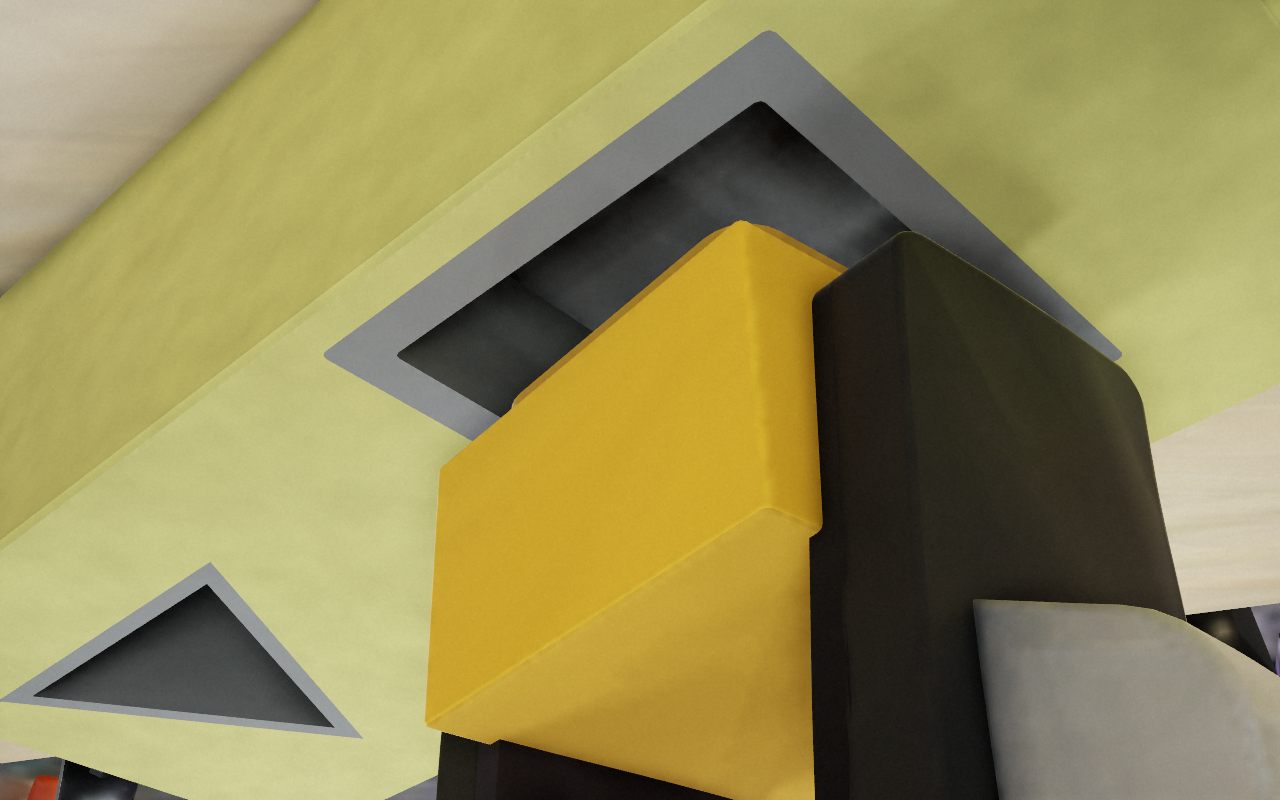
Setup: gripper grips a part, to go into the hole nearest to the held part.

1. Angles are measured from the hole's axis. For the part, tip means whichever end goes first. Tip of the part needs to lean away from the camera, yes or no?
Yes

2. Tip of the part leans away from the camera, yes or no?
No

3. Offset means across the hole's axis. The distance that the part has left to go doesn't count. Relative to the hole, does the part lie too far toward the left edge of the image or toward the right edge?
It lies too far toward the right edge.

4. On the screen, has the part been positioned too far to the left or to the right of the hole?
It has been positioned too far to the right.

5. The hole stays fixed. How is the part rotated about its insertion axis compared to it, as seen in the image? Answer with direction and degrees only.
counterclockwise 9 degrees

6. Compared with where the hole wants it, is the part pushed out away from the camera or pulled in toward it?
Pushed out

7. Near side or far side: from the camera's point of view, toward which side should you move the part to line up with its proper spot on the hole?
Near side

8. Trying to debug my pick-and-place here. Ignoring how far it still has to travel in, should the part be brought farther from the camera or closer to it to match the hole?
Closer
